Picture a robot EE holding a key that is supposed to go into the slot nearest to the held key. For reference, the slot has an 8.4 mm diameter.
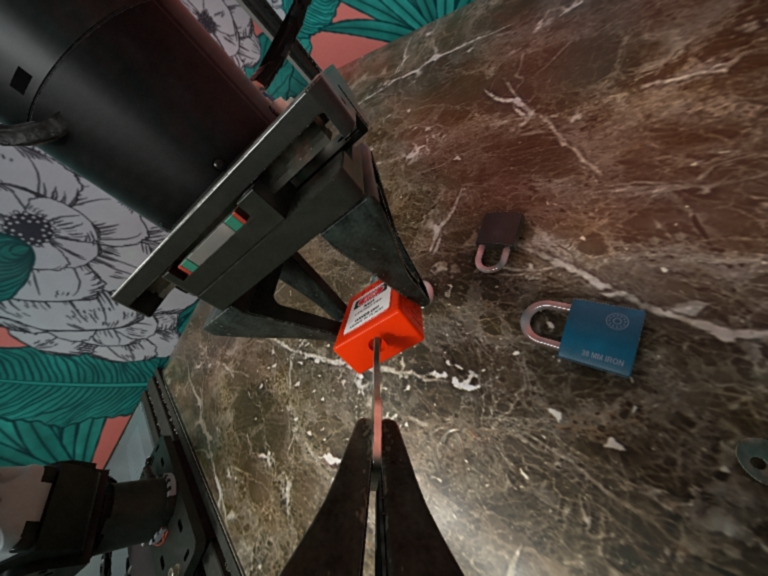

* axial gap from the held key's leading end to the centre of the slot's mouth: 2.3 mm
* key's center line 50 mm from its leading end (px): [374, 459]
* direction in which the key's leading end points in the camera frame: [-0.01, -0.53, 0.85]
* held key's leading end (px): [376, 338]
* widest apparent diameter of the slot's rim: 18 px
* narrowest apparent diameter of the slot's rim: 14 px
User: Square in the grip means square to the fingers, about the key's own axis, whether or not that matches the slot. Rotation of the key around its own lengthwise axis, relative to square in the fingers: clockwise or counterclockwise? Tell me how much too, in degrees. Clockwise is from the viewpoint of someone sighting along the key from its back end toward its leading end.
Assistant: clockwise, 0.9°
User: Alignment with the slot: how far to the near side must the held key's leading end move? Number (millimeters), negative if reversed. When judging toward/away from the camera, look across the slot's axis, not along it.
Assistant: -5.5
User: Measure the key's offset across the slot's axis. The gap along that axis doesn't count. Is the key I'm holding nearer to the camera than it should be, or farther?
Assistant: It's nearer than it should be.
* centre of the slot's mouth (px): [377, 345]
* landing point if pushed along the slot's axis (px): [377, 335]
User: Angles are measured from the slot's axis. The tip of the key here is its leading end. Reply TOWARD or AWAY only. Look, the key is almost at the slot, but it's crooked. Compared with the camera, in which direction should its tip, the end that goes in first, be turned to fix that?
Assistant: AWAY
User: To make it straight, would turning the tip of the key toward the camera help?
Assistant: No
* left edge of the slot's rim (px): [368, 343]
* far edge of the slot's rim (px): [376, 352]
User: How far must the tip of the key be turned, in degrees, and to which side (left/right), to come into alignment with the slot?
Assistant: 4.8 degrees, right
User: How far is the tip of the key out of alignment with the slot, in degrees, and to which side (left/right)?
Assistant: 4.8 degrees, left
